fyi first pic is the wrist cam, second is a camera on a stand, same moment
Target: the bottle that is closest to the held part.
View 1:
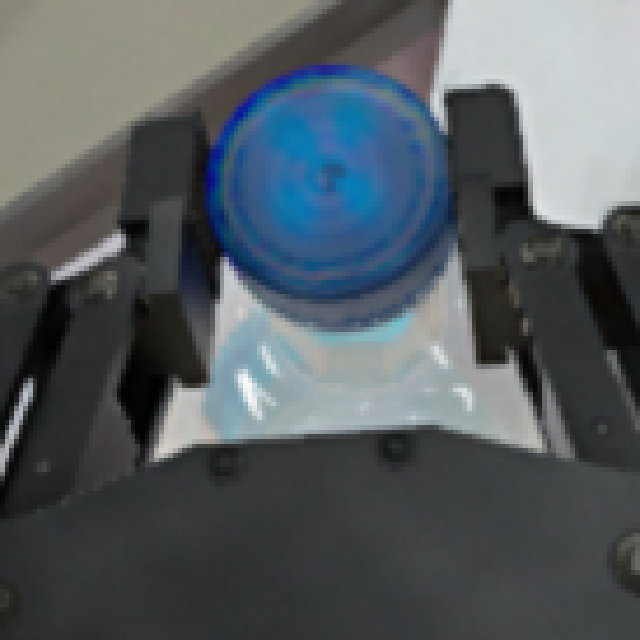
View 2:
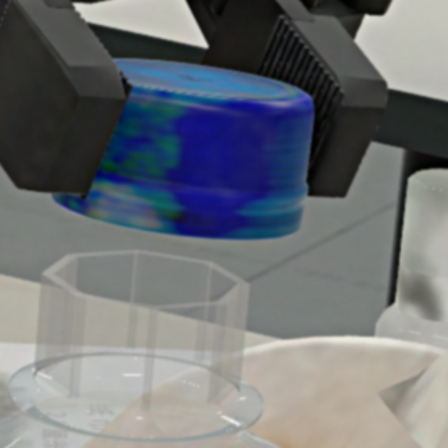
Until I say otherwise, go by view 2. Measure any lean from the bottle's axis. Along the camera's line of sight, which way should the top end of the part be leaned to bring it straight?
Toward the camera

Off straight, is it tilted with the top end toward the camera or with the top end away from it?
Top away

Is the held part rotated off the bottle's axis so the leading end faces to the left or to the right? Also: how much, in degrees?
3° left

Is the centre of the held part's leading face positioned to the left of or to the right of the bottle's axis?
Right

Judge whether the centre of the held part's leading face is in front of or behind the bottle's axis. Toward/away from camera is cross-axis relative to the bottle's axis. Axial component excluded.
In front

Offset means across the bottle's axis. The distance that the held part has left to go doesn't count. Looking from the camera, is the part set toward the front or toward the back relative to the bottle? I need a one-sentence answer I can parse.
It is set toward the front.
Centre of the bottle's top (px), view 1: (354, 268)
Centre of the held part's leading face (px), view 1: (342, 219)
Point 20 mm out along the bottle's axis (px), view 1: (351, 215)
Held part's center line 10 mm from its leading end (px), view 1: (333, 194)
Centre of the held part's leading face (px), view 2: (176, 213)
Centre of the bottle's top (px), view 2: (146, 278)
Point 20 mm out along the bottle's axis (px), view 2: (159, 125)
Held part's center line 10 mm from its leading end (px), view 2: (186, 135)
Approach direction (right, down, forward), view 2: [-0.10, 0.97, 0.24]
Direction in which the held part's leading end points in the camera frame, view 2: [-0.14, 0.98, 0.15]
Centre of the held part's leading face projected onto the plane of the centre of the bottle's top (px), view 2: (169, 286)
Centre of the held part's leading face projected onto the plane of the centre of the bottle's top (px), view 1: (344, 244)

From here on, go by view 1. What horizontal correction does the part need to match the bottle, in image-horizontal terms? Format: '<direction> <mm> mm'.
right 1.2 mm

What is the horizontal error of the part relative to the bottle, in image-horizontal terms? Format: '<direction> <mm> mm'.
left 1.2 mm

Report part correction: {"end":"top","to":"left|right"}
{"end":"top","to":"right"}
